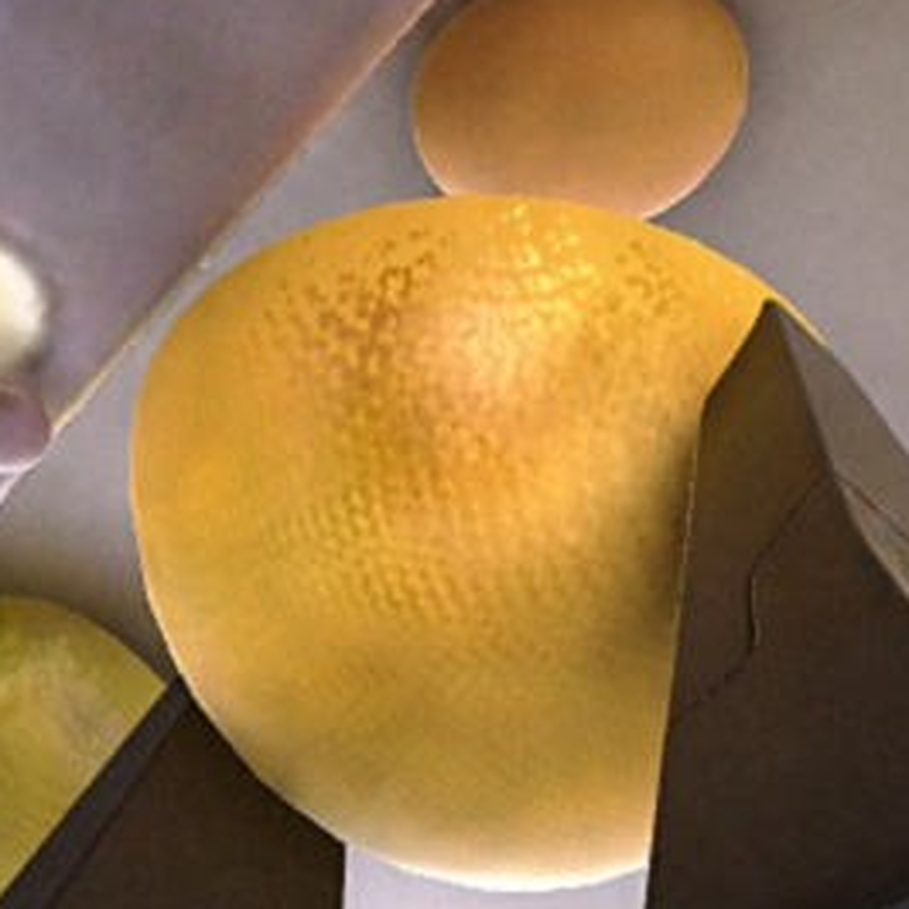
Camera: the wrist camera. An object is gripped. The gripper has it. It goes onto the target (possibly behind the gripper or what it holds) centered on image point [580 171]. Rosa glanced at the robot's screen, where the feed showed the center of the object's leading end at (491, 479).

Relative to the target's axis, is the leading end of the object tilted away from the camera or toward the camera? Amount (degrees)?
toward, 3°
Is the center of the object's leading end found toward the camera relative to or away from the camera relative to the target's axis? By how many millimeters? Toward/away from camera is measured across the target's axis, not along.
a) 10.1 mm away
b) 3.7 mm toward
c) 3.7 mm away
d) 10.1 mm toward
c
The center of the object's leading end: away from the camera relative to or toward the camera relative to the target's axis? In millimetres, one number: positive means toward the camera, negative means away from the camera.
-3.7
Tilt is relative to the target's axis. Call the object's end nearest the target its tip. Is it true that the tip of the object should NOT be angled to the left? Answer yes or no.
yes
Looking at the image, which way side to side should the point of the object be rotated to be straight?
Right
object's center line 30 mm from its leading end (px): (506, 822)
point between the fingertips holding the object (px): (516, 488)
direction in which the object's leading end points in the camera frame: [-0.03, -0.60, 0.80]
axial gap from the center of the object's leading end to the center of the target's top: 34.7 mm
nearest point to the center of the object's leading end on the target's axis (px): (586, 446)
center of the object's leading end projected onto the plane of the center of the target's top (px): (498, 202)
